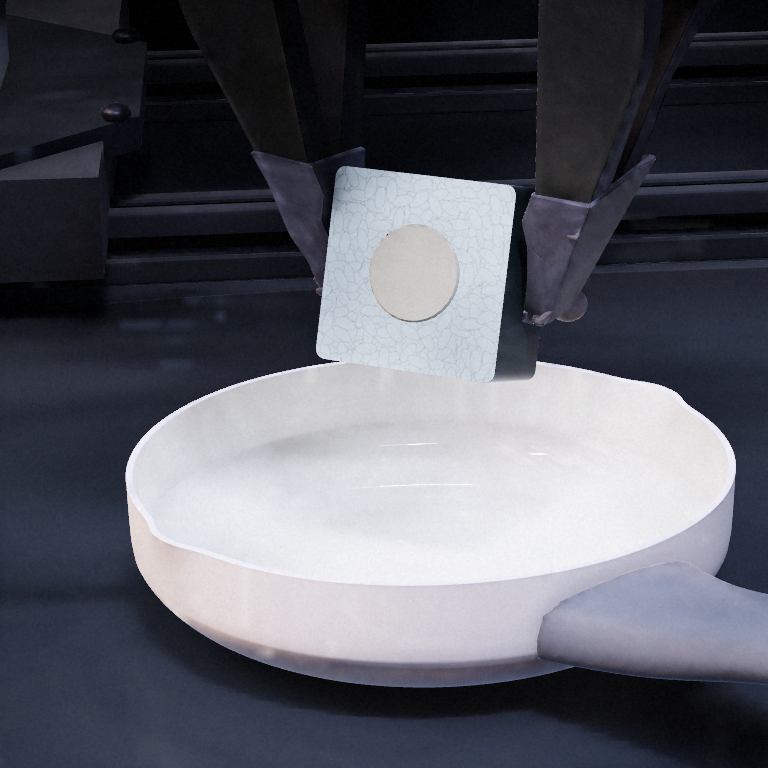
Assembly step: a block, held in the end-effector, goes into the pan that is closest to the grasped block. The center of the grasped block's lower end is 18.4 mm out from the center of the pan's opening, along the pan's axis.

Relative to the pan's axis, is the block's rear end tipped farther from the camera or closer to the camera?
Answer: Farther
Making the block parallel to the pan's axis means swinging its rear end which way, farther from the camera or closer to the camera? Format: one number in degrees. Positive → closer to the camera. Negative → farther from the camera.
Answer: 16.1
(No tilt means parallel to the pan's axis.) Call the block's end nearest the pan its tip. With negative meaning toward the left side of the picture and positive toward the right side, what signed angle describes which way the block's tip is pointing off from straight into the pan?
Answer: -7.3°
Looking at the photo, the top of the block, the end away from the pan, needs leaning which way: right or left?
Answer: left
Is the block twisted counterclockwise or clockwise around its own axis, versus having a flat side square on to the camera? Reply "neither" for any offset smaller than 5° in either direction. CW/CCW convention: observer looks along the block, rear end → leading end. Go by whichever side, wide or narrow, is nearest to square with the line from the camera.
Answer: Clockwise
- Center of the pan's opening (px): (425, 458)
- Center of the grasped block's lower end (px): (425, 369)
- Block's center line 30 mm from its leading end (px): (443, 213)
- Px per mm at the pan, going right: 5.2
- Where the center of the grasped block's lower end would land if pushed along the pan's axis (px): (426, 459)
